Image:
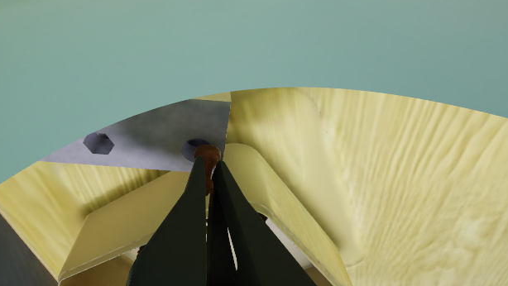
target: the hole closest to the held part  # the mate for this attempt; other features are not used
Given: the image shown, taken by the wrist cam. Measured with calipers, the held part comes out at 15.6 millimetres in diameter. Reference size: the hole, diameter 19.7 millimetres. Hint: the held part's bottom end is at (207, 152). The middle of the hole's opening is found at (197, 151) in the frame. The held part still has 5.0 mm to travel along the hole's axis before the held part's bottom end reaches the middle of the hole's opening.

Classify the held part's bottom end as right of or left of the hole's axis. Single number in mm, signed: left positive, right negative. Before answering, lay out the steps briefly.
Leading end at (207, 152), hole at (197, 151)
Gap along the axis ≈ 5.0 mm
Pushed straight in, it lands at (207, 146)
Its miss has a component of 10.0 px right
Scale that way ≈ 1.65 px/mm
Offset = 10.0 / 1.65 = 6.1 mm
Answer: -6.1

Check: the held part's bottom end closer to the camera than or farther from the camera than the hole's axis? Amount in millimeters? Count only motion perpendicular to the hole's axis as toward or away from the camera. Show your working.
Leading end at (207, 152), hole at (197, 151)
Gap along the axis ≈ 5.0 mm
Pushed straight in, it lands at (207, 146)
Its miss has a component of 5.0 px closer to the camera
Scale that way ≈ 1.24 px/mm
Offset = 5.0 / 1.24 = 4.0 mm
Answer: closer, 4.0 mm

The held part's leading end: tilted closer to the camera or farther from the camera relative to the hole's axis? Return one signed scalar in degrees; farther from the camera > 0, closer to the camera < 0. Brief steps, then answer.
Leading end at (207, 152)
10 mm back along its center line: (206, 167)
If it were straight, that would be at (207, 164)
The difference has a component of 2.8 px farther from the camera
At about 1.3 px/mm, that's 2.8 / 1.3 = 2.2 mm
Its back end leans asin(2.2 / 10) = 13° that way, so its leading end points closer to the camera
Answer: -13

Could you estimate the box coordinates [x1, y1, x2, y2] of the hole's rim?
[181, 138, 213, 162]

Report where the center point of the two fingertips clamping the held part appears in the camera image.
(207, 165)

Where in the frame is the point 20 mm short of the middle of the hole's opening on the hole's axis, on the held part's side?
(195, 176)

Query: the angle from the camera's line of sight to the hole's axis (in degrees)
43°

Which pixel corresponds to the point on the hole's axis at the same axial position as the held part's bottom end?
(197, 156)
